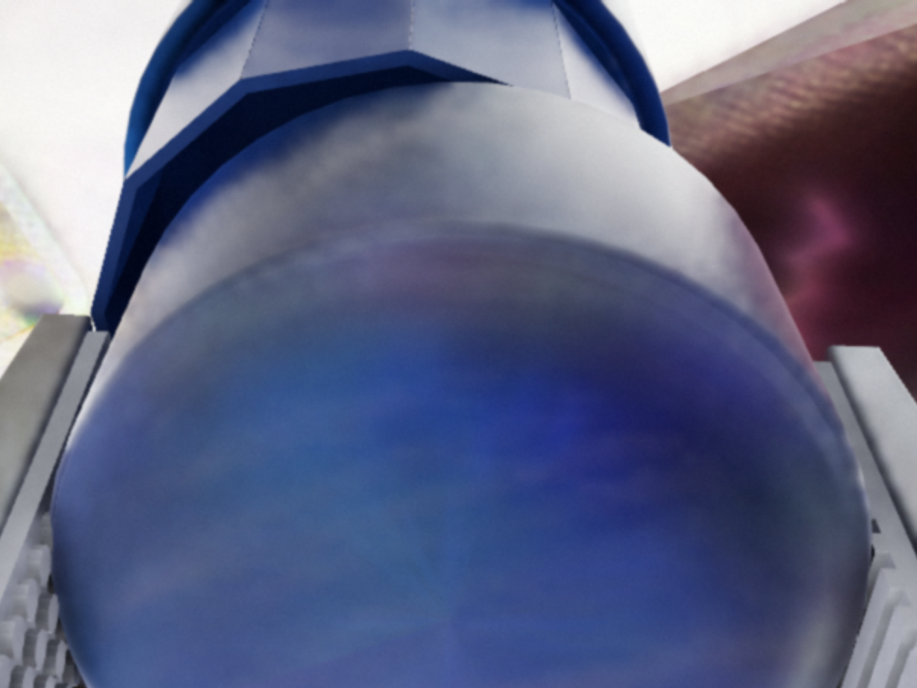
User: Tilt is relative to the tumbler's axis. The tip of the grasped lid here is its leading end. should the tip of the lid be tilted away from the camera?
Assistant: no
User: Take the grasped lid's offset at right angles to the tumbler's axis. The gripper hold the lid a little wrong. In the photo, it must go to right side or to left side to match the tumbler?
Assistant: Left side
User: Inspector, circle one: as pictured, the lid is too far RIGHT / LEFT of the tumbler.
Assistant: Right
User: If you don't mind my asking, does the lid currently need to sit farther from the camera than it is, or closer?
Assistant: closer
